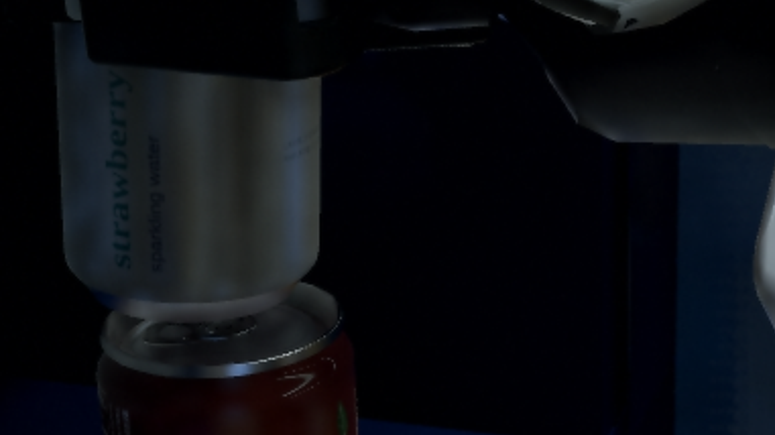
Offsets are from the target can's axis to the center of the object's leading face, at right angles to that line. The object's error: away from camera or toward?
Away from the camera.
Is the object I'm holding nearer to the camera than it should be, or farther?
It's farther than it should be.
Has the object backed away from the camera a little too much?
Yes
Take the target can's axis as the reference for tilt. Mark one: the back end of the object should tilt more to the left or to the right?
left
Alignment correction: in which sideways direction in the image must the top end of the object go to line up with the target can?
Left
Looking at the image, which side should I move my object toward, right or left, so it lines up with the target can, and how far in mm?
Right, 6 mm
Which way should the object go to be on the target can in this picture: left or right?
right
